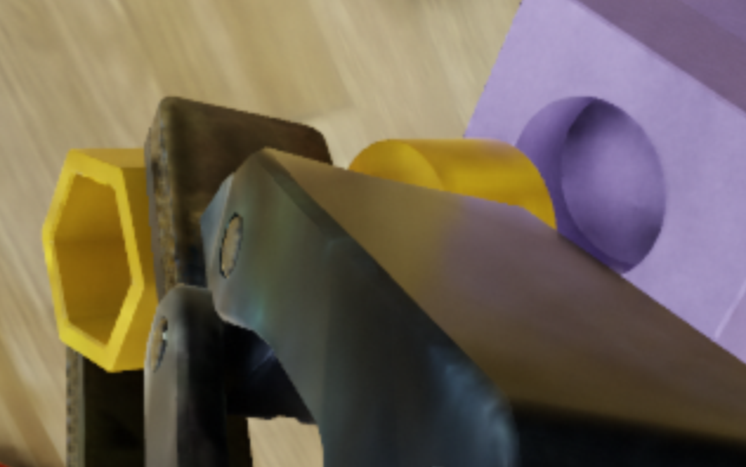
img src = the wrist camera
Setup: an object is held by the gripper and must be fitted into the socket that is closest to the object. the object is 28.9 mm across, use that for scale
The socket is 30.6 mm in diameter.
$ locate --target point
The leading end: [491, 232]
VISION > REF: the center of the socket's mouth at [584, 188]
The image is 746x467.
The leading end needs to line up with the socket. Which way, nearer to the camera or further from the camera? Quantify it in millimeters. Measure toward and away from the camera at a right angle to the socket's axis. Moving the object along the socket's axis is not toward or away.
Nearer, 2.4 mm
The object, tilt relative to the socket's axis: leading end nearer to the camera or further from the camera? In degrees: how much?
Nearer, 8°
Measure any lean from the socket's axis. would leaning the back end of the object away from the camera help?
no
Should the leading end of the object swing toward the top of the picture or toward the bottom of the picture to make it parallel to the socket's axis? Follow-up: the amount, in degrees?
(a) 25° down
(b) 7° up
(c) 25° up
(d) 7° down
b
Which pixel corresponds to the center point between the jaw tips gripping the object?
[192, 233]
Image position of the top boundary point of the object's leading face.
[478, 139]
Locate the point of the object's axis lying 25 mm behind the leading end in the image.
[359, 241]
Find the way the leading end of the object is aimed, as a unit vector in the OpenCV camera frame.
[0.79, -0.03, 0.62]
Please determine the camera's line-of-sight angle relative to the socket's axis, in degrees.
35°
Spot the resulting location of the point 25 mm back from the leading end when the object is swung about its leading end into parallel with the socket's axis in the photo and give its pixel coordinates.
[379, 259]
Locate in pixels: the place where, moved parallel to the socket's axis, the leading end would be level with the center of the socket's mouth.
[577, 211]
